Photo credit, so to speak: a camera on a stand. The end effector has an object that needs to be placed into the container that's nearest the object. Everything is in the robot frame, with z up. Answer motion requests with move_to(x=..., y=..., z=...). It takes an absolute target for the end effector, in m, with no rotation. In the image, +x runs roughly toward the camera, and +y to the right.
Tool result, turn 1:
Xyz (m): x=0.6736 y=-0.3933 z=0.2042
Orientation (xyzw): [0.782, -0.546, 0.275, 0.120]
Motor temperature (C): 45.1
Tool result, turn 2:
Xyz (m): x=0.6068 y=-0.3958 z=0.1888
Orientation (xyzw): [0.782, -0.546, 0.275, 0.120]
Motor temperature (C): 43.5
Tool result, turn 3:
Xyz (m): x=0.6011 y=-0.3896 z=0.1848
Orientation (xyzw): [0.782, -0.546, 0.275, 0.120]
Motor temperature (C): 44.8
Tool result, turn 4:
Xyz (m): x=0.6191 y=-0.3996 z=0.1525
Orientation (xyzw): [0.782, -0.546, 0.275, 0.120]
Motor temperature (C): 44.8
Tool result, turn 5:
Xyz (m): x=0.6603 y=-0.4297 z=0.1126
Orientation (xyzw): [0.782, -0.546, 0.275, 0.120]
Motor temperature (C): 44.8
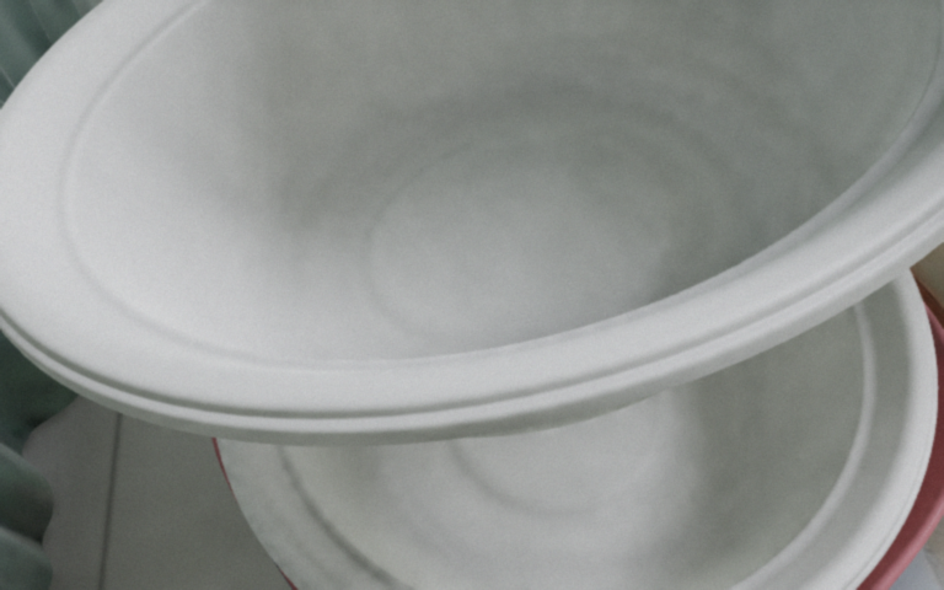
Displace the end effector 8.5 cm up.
move_to(x=0.6603, y=-0.4297, z=0.1976)
